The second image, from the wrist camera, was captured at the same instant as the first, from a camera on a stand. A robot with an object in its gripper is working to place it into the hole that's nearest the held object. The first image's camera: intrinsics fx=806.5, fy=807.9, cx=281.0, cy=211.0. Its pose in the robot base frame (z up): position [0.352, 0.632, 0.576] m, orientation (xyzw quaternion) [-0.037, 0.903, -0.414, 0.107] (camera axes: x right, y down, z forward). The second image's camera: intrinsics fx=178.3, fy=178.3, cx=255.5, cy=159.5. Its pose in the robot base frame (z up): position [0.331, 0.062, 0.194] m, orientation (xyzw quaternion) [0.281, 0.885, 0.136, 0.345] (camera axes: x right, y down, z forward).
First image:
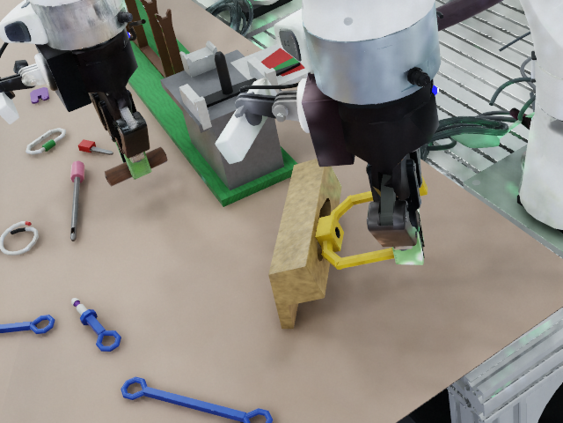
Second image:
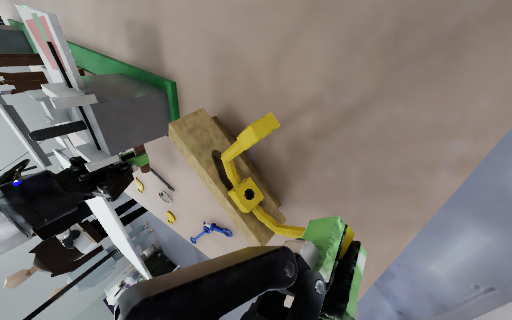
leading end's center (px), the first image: (321, 236)
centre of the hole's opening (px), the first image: (324, 228)
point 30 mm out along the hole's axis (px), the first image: (353, 221)
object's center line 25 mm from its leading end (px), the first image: (346, 230)
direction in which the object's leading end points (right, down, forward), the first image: [-0.88, 0.21, 0.42]
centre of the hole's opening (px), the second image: (237, 182)
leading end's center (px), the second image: (243, 195)
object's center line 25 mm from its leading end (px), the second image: (253, 193)
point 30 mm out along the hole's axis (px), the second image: (248, 177)
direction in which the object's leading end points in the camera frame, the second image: [-0.45, 0.24, 0.86]
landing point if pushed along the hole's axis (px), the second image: (242, 195)
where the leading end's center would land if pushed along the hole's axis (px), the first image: (320, 236)
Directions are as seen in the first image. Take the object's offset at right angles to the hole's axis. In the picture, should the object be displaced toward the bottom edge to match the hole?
No
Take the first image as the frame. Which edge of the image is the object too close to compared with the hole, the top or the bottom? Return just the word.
bottom
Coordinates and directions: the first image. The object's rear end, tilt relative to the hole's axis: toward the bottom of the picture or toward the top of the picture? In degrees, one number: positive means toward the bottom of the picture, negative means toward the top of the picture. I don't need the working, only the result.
1.1
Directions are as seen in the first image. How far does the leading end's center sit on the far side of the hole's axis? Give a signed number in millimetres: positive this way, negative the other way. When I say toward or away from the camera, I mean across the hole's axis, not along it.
-13.6
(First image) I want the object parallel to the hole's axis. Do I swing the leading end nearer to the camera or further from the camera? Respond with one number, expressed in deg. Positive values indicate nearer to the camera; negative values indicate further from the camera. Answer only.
1.8
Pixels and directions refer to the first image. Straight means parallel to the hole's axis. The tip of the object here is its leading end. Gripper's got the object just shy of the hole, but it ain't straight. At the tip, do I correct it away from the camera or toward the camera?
Toward
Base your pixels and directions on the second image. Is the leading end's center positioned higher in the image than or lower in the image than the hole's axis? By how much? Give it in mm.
14.9 mm lower
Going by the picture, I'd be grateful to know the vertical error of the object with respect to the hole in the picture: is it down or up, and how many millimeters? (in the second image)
Down, 14.9 mm
